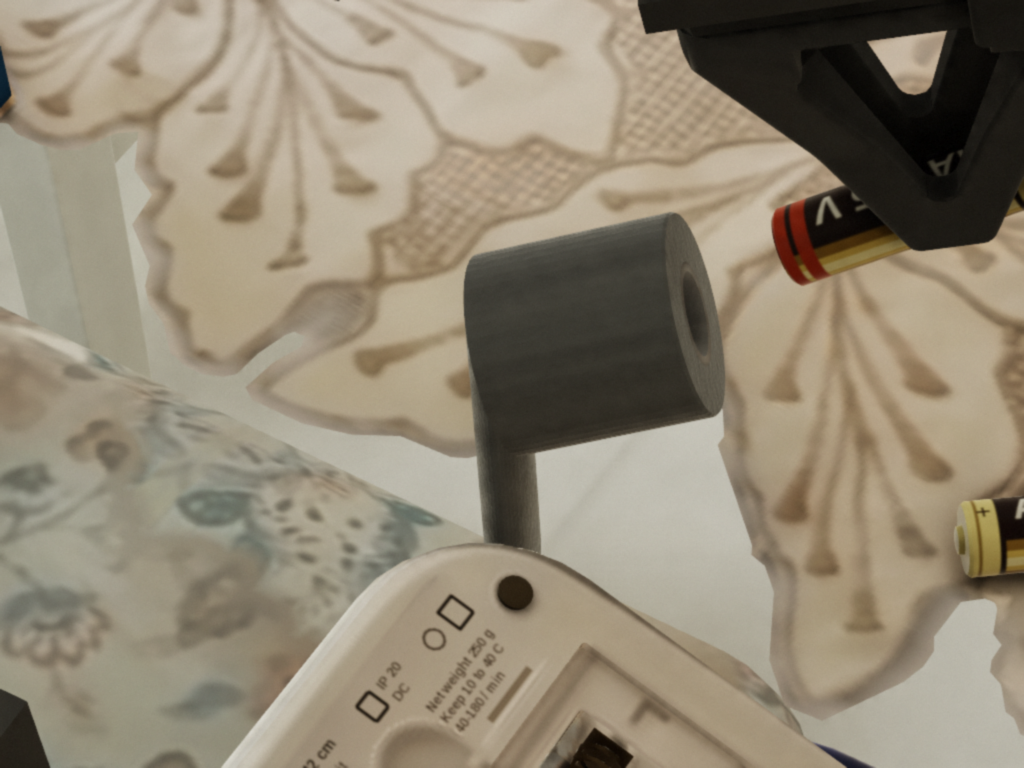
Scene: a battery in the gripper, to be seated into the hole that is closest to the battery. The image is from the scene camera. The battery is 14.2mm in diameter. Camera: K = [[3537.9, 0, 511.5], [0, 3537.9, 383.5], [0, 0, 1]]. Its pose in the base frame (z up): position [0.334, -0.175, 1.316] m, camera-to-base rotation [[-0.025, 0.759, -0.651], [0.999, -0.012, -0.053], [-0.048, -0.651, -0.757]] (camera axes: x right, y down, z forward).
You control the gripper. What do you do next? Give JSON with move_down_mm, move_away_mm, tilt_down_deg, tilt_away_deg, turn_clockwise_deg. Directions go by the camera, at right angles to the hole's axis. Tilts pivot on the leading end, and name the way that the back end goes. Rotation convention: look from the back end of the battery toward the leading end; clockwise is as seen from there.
{"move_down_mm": 7.9, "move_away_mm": 6.5, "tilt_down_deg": 7, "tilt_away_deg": 7, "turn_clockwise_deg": 0}
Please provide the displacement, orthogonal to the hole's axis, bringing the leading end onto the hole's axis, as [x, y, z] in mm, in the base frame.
[1.2, 2.9, -9.7]
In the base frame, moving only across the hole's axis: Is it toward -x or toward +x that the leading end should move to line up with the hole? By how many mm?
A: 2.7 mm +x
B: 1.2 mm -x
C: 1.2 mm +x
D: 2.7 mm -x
C
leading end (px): x=786, y=248
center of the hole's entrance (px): x=695, y=313
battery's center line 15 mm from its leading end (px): x=865, y=221
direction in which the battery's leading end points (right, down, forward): [-0.88, 0.30, 0.37]
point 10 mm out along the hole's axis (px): x=750, y=302
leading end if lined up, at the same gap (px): x=802, y=291
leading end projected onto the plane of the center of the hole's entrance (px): x=678, y=271
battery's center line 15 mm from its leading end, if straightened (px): x=870, y=230
